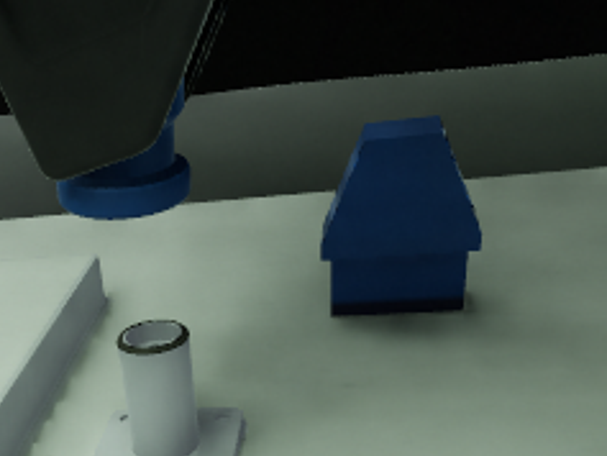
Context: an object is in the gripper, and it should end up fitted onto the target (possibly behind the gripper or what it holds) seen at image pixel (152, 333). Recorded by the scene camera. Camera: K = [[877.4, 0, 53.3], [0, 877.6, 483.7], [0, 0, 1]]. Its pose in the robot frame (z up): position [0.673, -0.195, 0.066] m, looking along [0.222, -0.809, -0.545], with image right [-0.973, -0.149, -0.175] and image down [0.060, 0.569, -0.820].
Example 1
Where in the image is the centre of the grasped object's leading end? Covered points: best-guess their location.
(124, 197)

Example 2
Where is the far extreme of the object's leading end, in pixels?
(122, 177)

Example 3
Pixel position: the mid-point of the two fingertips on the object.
(125, 138)

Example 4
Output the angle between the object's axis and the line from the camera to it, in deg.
72°

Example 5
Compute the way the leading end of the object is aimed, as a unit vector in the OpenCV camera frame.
[0.10, 0.80, 0.59]

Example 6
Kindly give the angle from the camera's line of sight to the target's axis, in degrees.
65°

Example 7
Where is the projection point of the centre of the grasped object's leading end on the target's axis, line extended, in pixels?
(136, 210)

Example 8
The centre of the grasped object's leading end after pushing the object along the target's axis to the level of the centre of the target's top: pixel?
(139, 316)

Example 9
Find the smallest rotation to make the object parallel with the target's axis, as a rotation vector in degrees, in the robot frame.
[2, 5, 0]

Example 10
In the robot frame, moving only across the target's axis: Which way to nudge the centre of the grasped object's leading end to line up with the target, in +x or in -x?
-x

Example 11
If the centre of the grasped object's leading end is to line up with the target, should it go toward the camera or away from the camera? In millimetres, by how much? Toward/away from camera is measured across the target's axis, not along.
Toward, 5.4 mm

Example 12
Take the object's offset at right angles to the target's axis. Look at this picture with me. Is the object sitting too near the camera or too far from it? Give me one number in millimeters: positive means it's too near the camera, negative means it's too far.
-5.4 mm

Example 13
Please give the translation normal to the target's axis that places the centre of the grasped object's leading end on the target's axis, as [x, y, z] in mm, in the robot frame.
[-1.8, 5.2, 0.0]

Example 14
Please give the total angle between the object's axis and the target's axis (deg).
5°
